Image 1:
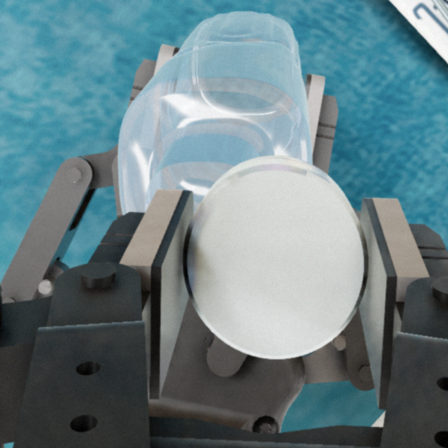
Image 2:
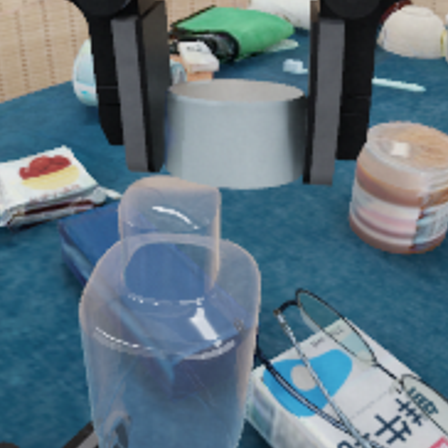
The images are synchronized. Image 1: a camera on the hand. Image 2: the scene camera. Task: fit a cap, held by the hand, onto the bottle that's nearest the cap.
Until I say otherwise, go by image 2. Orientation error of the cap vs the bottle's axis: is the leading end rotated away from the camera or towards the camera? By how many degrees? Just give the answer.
Towards, 12°
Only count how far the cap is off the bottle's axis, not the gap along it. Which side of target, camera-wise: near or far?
Near.
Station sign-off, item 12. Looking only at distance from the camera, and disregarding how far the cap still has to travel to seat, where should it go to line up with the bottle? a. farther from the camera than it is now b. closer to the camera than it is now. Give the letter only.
a
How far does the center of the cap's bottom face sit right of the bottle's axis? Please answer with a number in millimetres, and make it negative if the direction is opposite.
16
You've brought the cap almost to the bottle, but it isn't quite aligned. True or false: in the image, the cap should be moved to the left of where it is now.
True
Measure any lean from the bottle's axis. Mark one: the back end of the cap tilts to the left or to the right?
right
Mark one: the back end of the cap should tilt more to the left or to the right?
left
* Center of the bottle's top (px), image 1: (202,220)
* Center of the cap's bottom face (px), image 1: (276,241)
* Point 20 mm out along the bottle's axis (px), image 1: (191,261)
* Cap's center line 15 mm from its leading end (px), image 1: (276,258)
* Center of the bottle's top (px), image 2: (169,200)
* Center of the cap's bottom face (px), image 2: (233,165)
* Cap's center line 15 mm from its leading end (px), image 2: (235,103)
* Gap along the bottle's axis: 11 mm
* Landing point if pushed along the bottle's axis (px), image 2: (232,204)
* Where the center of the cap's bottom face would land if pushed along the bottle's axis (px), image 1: (276,219)
